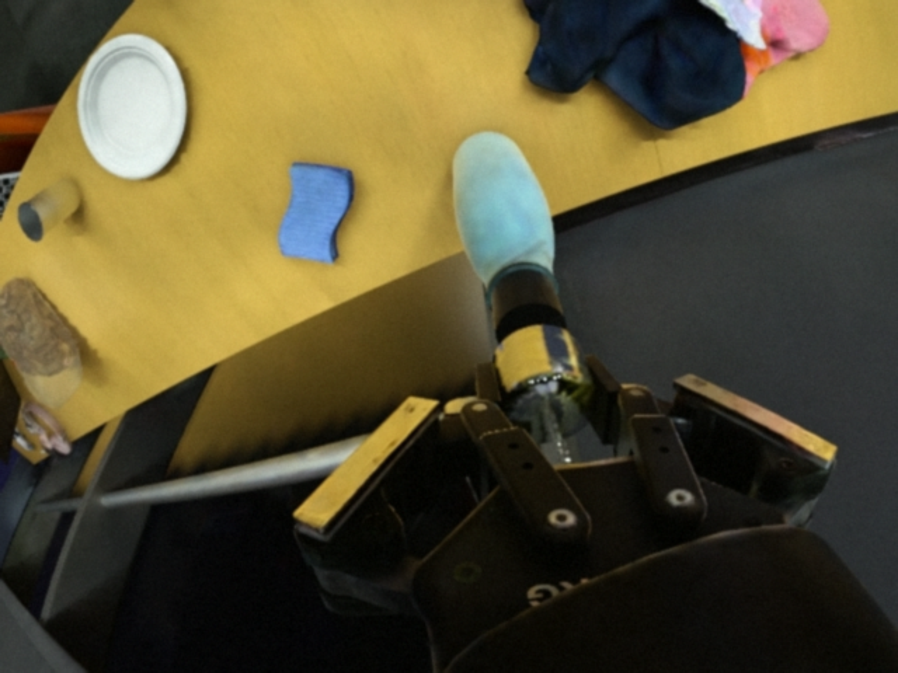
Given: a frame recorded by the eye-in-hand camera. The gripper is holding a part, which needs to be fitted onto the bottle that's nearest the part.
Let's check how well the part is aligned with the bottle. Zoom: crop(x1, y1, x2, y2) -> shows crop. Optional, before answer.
crop(460, 270, 690, 500)
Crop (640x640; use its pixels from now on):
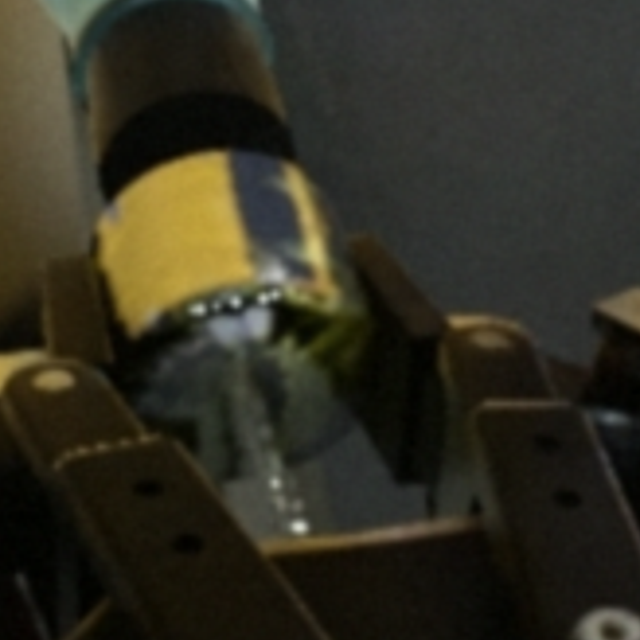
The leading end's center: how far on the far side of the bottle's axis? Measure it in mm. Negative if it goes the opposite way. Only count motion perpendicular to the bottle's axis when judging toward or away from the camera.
-2
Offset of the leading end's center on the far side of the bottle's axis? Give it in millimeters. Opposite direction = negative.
-2
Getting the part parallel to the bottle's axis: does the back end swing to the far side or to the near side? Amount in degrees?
4° to the far side
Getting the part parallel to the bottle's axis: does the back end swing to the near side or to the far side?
Far side
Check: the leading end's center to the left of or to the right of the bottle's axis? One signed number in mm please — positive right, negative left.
0
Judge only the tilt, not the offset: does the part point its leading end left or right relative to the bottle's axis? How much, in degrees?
0°
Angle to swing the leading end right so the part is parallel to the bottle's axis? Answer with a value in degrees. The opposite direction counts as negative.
0
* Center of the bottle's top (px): (198, 170)
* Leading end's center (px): (215, 253)
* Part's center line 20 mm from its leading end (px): (234, 347)
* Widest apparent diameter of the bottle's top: 200 px
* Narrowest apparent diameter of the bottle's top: 149 px
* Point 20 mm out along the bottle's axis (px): (217, 255)
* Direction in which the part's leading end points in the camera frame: [0.02, -0.61, 0.79]
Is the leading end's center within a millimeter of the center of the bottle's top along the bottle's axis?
No
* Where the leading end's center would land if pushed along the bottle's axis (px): (194, 162)
